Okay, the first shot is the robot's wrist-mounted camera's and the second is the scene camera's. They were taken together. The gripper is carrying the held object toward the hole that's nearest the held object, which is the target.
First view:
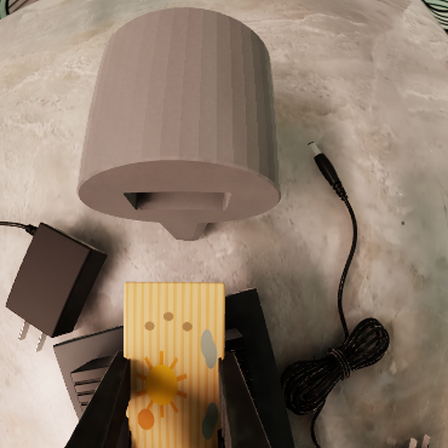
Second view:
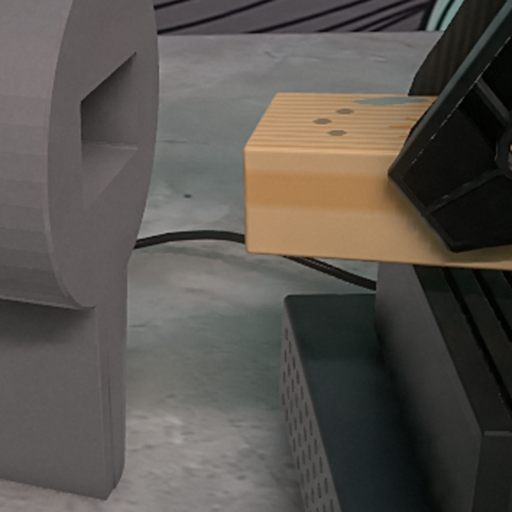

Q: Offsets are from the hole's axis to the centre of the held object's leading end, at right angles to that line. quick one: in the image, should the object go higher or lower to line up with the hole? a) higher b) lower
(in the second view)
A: a
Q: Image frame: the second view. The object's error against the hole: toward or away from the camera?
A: Away
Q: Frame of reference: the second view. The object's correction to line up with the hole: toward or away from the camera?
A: Toward
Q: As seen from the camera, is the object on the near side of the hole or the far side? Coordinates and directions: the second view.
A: far
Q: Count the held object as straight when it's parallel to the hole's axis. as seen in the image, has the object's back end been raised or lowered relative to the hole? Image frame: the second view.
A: it's been raised.
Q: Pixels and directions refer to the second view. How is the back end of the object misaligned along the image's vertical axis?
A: Tilted up
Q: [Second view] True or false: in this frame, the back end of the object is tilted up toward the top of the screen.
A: True
